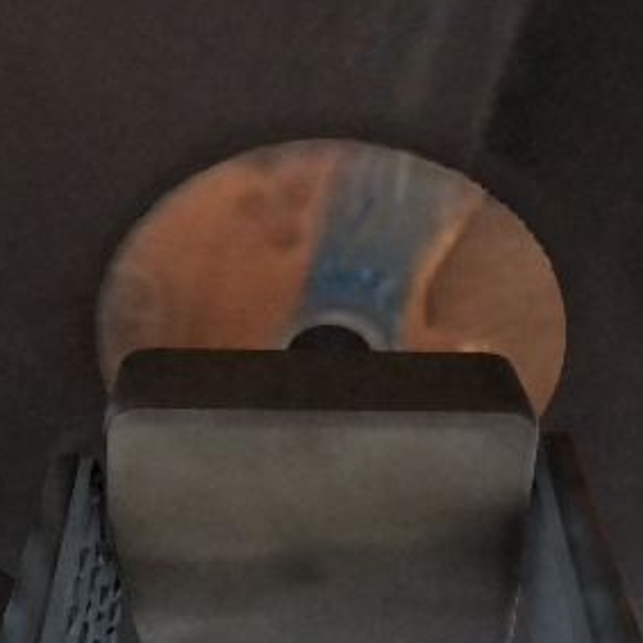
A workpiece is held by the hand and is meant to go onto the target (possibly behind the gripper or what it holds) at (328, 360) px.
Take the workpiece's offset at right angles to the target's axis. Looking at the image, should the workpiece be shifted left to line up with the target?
No
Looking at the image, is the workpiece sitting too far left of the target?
Yes
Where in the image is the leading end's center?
(316, 486)
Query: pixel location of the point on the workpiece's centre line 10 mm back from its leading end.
(316, 538)
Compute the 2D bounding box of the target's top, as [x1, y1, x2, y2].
[94, 144, 566, 518]
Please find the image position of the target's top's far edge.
(324, 519)
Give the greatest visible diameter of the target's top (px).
472 px
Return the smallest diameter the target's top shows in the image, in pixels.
374 px
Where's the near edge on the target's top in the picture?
(334, 141)
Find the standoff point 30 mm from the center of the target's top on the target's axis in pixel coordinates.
(326, 475)
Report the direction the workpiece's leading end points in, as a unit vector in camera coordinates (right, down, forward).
[-0.01, -0.55, 0.83]
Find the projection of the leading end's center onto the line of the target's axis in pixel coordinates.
(326, 485)
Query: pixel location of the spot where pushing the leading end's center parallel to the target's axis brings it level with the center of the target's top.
(320, 361)
